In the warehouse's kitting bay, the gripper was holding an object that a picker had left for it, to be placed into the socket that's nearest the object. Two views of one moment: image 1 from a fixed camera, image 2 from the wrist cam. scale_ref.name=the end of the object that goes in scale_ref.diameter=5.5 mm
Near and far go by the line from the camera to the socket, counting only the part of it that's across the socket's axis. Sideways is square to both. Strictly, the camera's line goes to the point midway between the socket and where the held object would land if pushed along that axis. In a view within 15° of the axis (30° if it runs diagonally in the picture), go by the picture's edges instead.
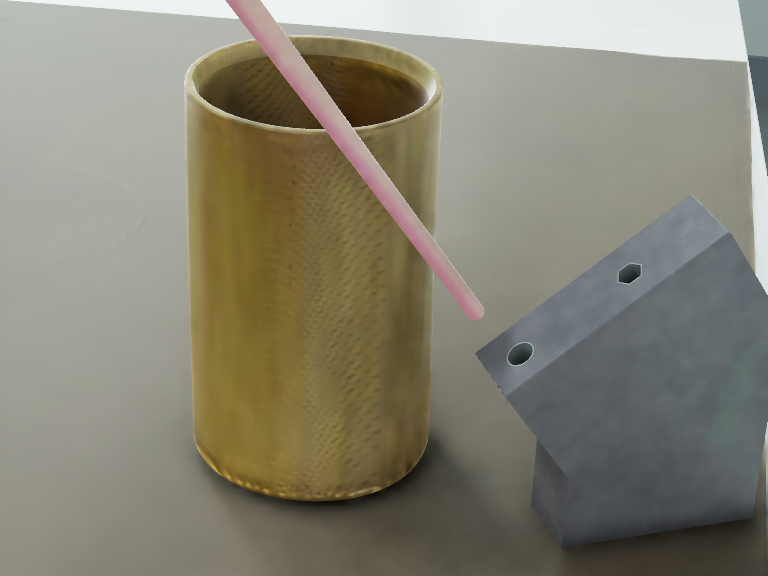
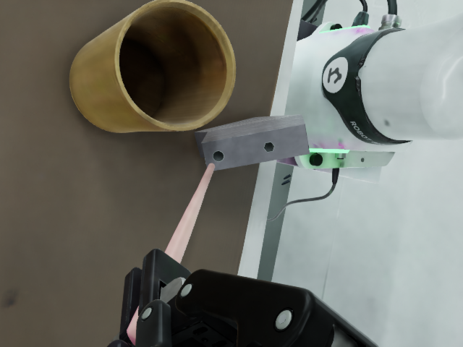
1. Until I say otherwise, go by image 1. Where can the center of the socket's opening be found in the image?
(520, 353)
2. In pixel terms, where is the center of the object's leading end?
(478, 315)
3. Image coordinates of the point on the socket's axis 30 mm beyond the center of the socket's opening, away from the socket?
(473, 292)
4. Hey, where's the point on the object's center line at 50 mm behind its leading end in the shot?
(393, 202)
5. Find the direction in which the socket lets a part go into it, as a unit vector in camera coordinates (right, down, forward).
[0.50, 0.62, 0.61]
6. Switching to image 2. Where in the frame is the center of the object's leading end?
(211, 166)
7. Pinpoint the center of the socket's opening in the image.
(218, 156)
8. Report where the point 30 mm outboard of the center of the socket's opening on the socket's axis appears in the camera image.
(214, 166)
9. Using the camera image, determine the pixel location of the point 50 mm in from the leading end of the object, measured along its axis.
(203, 185)
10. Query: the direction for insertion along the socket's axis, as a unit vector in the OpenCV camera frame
[0.07, -0.28, 0.96]
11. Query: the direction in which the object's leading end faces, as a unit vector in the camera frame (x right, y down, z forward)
[0.07, -0.27, 0.96]
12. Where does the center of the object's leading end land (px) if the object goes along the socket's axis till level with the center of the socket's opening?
(214, 158)
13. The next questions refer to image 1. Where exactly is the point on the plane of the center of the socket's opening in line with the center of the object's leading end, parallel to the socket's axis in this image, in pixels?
(513, 362)
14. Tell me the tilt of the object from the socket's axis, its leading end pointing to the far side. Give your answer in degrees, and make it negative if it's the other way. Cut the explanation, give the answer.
-1
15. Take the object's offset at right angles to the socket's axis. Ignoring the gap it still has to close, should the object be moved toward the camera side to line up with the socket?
No
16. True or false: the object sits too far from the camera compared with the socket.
False
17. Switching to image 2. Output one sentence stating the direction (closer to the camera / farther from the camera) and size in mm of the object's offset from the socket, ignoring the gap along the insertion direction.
The object is 3 mm farther from the camera.
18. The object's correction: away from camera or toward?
Toward the camera.
